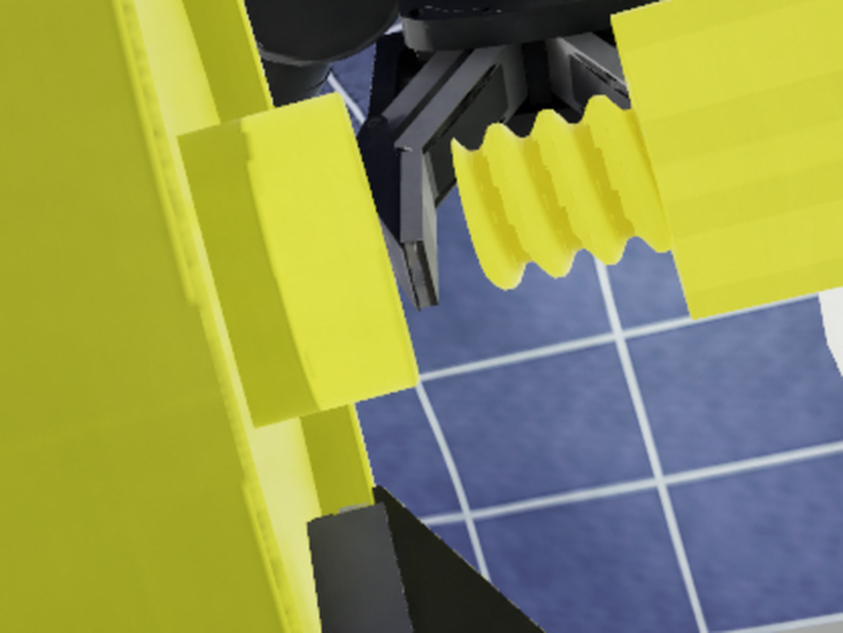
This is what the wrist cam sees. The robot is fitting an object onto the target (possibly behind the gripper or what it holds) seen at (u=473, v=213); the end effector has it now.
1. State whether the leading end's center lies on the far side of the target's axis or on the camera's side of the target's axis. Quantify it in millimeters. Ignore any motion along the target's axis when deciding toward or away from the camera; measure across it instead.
Hard to tell from this view: somewhere between 6.0 mm to the camera's side and 4.0 mm to the far side. A closer look or another angle would help.
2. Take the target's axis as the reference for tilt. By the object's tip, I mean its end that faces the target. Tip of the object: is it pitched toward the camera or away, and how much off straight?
Away, 12°
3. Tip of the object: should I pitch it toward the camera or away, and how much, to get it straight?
Toward, 12°
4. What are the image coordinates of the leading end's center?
(380, 236)
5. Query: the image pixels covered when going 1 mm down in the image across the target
7.5
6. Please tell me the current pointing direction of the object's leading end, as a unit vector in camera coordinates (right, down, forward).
[0.96, -0.26, -0.04]
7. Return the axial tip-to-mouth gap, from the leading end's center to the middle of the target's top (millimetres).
13.1 mm
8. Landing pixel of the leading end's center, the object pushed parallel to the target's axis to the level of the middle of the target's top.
(473, 212)
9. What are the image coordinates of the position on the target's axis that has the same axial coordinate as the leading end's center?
(380, 237)
